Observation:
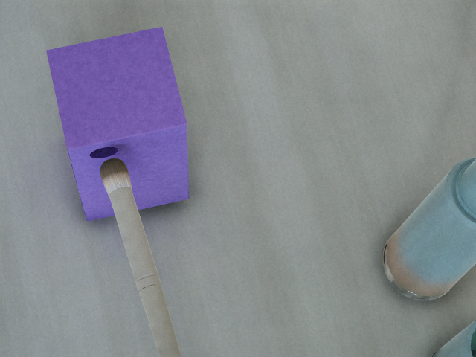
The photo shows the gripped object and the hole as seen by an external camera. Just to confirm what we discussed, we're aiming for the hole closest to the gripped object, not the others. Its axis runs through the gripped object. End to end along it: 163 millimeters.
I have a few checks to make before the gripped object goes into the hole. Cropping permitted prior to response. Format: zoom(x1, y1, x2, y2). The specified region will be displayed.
zoom(30, 90, 200, 260)
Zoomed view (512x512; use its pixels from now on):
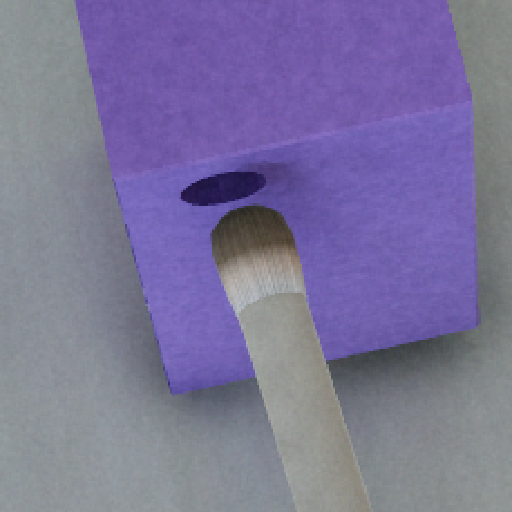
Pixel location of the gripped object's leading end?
[242, 210]
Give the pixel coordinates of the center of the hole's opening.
[223, 188]
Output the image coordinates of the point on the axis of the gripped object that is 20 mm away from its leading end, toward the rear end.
[287, 358]
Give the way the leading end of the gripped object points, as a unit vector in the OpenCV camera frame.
[-0.31, -0.90, 0.29]
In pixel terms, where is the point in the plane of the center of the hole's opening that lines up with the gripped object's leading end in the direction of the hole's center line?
[232, 165]
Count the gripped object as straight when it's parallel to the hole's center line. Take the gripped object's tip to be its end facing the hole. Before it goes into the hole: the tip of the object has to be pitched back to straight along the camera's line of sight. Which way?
Away from the lens
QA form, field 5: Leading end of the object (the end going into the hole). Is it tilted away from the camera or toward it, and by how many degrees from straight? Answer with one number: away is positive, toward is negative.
-3°
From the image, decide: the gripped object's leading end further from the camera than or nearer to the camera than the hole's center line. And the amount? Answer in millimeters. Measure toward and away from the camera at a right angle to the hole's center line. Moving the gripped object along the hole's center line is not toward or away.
6 mm nearer
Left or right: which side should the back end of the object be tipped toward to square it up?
Left
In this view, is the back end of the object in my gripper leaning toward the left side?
No
